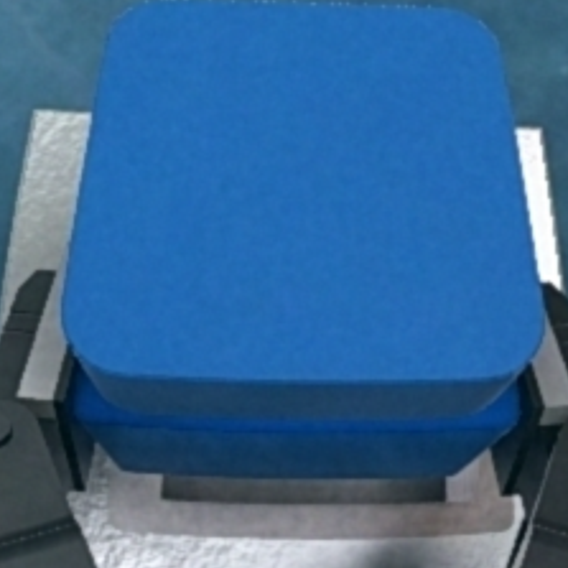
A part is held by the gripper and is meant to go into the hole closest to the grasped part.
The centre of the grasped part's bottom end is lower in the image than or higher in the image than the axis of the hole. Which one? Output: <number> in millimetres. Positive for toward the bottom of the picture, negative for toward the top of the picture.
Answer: -4
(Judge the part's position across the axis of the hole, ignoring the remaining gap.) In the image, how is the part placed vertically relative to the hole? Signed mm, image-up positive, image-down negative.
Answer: +4 mm
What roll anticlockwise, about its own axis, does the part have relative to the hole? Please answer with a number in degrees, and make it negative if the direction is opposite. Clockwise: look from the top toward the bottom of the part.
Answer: 0
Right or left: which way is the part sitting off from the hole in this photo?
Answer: left
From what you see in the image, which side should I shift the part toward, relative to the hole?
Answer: The right
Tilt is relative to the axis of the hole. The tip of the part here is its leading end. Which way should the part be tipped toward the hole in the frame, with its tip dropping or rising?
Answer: rising
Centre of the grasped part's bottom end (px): (290, 320)
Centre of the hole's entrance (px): (314, 346)
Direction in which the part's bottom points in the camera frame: [-0.05, 0.62, 0.78]
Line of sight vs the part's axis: 21°
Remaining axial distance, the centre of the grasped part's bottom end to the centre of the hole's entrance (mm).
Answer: Hard to tell when looking along the axis: probably 0 to 14 mm. A look from the side would help.
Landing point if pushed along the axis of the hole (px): (289, 328)
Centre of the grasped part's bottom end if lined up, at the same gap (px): (316, 339)
